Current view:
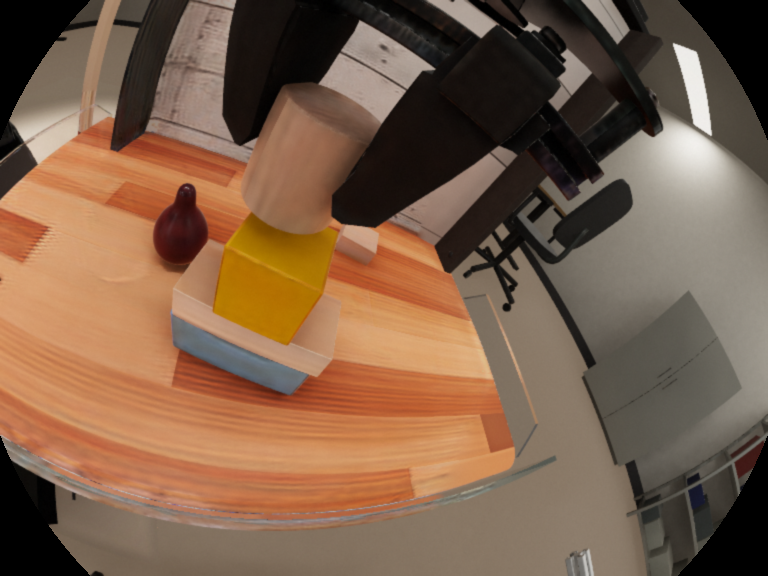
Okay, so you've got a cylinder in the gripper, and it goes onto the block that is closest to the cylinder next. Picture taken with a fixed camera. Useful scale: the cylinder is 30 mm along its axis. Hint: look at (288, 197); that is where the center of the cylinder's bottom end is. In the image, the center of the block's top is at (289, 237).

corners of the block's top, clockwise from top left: (264, 193), (340, 232), (324, 293), (223, 245)
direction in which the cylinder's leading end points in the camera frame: [-0.57, 0.52, 0.63]
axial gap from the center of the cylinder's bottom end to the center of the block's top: 7.0 mm
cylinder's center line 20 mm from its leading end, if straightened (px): (319, 137)
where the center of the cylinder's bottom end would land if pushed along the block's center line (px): (279, 215)
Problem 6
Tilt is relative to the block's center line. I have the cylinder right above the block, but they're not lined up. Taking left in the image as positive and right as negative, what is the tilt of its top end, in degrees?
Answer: -2°
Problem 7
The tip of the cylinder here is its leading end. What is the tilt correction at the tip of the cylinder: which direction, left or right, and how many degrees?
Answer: Right, 2°
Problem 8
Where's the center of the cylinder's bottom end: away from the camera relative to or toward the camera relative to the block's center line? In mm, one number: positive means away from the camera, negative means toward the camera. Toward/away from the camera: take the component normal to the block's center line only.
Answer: 7.6
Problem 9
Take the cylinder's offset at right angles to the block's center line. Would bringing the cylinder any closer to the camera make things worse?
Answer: No
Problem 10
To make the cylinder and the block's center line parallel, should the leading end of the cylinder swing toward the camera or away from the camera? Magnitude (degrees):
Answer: toward, 6°
